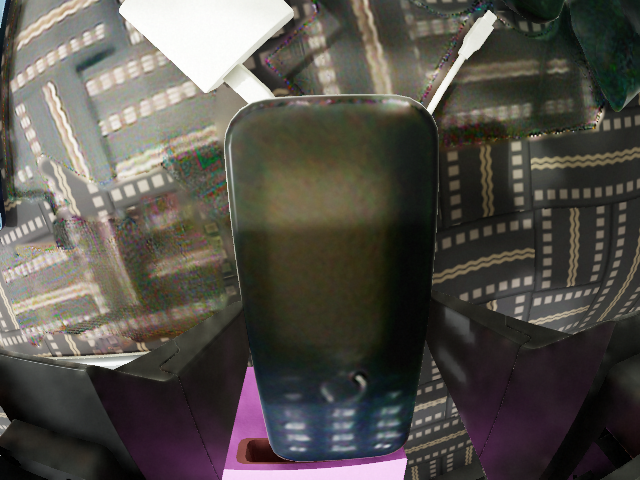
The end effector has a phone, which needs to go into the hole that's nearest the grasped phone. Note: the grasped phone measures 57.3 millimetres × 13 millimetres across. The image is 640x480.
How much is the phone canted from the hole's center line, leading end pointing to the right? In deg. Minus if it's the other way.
-0.9

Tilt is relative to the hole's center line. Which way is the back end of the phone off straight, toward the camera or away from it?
Toward the camera, by 2.2°.

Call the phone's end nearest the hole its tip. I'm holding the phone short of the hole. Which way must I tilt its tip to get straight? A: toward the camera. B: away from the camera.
A

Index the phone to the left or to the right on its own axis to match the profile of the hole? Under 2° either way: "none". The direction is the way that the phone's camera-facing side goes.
none

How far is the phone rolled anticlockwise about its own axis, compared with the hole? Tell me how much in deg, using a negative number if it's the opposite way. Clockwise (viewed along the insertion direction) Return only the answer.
-1.4

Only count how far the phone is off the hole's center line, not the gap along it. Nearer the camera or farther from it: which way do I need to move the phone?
Farther from it.

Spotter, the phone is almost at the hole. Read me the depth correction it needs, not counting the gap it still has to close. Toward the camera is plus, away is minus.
-3.1 mm

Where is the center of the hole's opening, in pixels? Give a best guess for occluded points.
(310, 449)

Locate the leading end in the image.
(339, 451)

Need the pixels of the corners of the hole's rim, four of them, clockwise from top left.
(247, 439), (373, 431), (378, 454), (244, 462)

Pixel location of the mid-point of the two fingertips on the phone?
(330, 312)

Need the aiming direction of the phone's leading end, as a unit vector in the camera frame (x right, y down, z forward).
[0.04, 0.95, 0.31]

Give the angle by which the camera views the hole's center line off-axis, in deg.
38.5°

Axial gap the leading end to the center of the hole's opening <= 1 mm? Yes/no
yes

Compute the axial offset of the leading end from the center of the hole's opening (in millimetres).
0.6 mm

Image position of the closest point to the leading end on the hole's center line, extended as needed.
(310, 448)

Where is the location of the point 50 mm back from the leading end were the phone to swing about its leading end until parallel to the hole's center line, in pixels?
(335, 364)
